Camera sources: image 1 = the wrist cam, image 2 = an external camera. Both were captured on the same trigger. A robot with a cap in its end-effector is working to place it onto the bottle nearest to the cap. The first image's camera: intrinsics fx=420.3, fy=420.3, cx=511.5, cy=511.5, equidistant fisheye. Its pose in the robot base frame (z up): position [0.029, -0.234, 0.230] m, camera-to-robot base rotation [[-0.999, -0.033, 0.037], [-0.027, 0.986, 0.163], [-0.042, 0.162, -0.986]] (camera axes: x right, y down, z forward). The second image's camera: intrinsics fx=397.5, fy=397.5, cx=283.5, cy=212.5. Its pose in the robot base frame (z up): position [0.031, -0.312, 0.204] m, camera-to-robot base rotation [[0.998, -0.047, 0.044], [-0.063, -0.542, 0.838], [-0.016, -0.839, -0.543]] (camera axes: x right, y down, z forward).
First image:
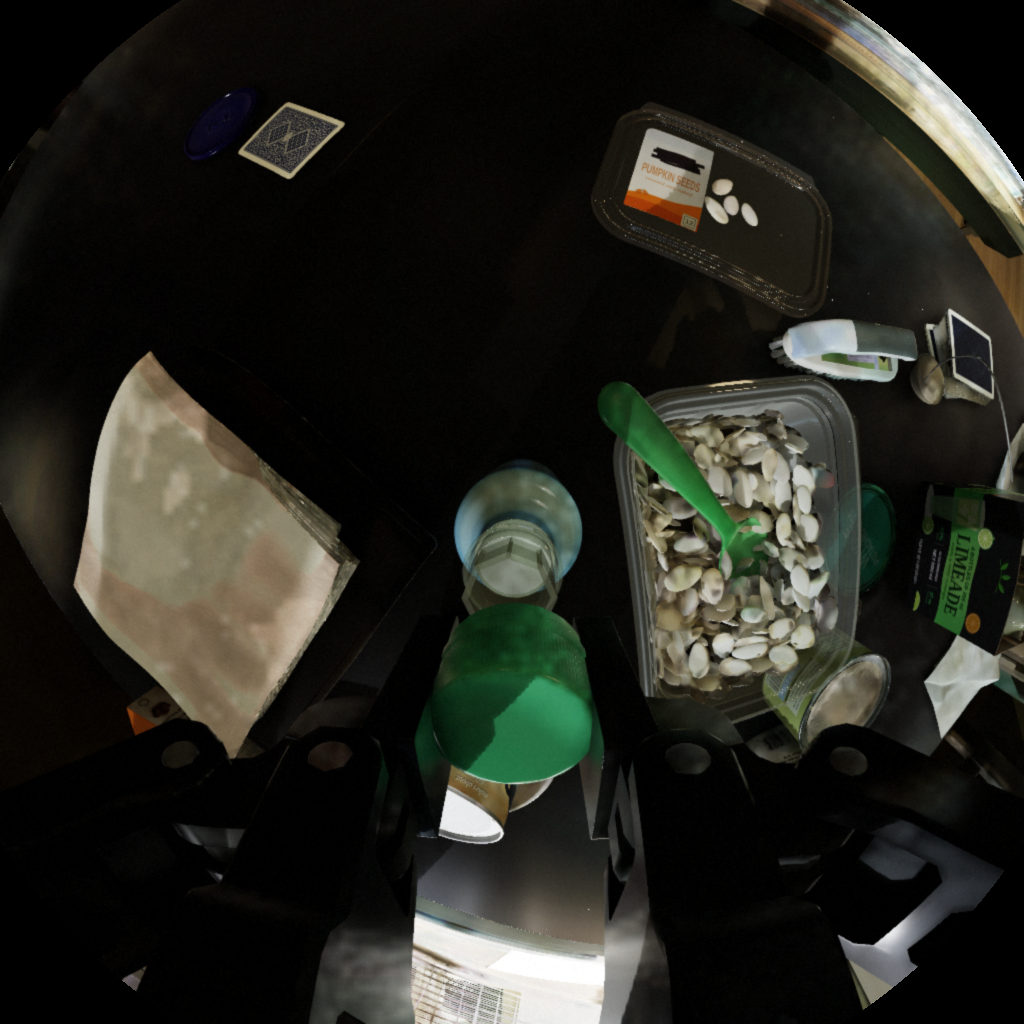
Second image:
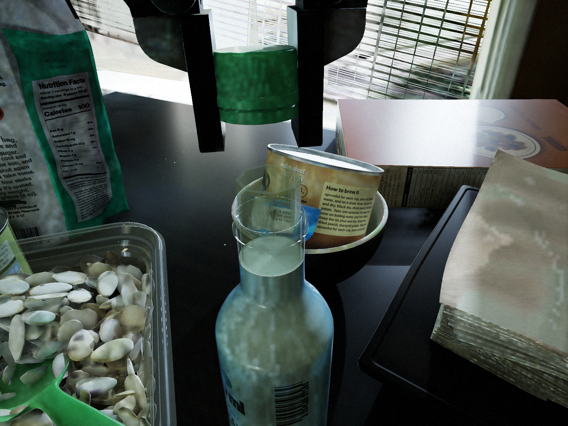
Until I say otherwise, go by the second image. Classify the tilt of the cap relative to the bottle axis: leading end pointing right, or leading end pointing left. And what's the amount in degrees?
Right, 1 degree
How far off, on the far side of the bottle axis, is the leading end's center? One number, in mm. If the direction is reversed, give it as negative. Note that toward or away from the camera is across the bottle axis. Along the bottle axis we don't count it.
5.2
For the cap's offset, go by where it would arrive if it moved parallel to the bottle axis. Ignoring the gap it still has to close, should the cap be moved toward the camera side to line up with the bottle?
Yes
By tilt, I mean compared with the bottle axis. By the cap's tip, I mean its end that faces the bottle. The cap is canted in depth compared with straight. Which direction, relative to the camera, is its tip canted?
Toward the camera
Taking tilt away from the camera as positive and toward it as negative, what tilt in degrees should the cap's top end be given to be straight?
-6°
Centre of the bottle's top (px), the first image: (509, 598)
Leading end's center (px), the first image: (514, 663)
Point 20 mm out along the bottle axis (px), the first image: (503, 639)
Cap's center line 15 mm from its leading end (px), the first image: (512, 720)
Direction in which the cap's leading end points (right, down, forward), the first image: [0.03, -0.26, 0.97]
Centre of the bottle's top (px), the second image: (268, 178)
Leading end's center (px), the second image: (258, 114)
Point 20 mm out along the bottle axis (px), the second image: (265, 116)
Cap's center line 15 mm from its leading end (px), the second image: (255, 61)
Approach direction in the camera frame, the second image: [0.02, 0.84, 0.54]
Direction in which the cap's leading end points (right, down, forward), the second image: [0.04, 0.89, 0.46]
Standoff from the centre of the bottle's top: 19.1 mm
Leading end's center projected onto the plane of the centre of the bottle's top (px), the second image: (261, 171)
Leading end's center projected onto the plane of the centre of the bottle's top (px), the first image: (517, 620)
